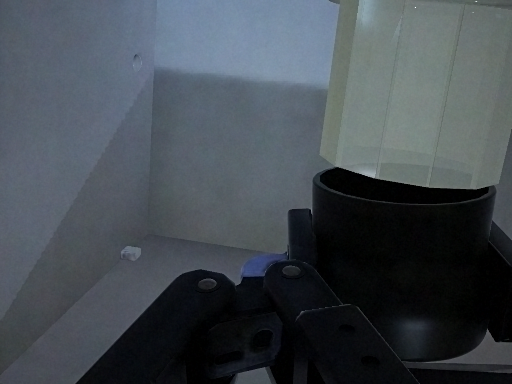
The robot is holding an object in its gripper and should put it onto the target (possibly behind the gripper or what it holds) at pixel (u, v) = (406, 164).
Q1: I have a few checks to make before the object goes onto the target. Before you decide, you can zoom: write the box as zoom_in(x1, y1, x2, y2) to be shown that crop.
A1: zoom_in(220, 80, 500, 360)
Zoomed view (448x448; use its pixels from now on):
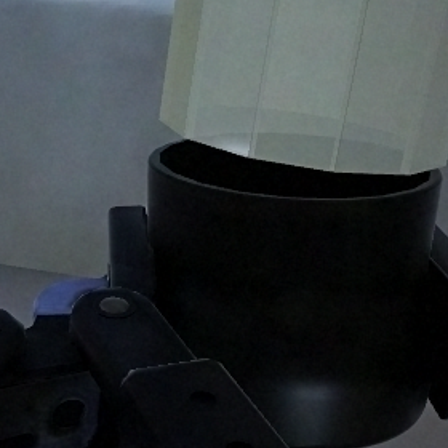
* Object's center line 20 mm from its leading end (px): [282, 273]
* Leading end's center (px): [290, 160]
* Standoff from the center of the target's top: 0.7 cm
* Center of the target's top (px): [297, 134]
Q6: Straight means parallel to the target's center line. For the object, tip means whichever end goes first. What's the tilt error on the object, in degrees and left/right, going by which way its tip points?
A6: 5.9° left
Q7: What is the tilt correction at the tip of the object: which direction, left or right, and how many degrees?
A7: Right, 5.9°
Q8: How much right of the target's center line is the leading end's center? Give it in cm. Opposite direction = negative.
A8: 0.0
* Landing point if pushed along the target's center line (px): [297, 120]
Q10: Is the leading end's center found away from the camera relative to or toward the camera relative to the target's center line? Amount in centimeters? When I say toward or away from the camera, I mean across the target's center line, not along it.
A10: Away, 1.2 cm
